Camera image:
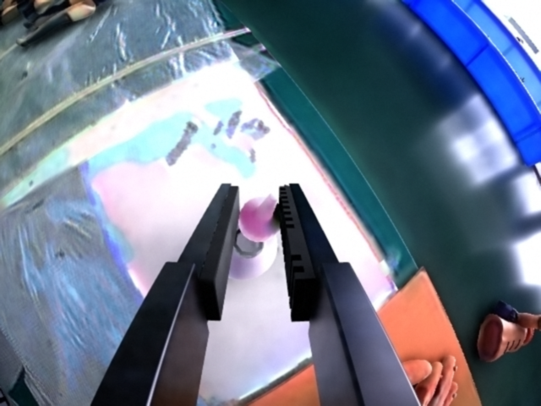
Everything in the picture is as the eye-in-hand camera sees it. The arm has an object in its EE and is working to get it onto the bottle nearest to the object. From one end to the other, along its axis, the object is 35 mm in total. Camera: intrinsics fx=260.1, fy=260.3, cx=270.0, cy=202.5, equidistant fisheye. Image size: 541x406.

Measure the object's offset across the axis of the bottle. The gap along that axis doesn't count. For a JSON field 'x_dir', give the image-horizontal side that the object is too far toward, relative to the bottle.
right

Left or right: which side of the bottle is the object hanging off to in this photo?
right

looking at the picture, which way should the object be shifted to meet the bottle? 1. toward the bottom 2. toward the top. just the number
1
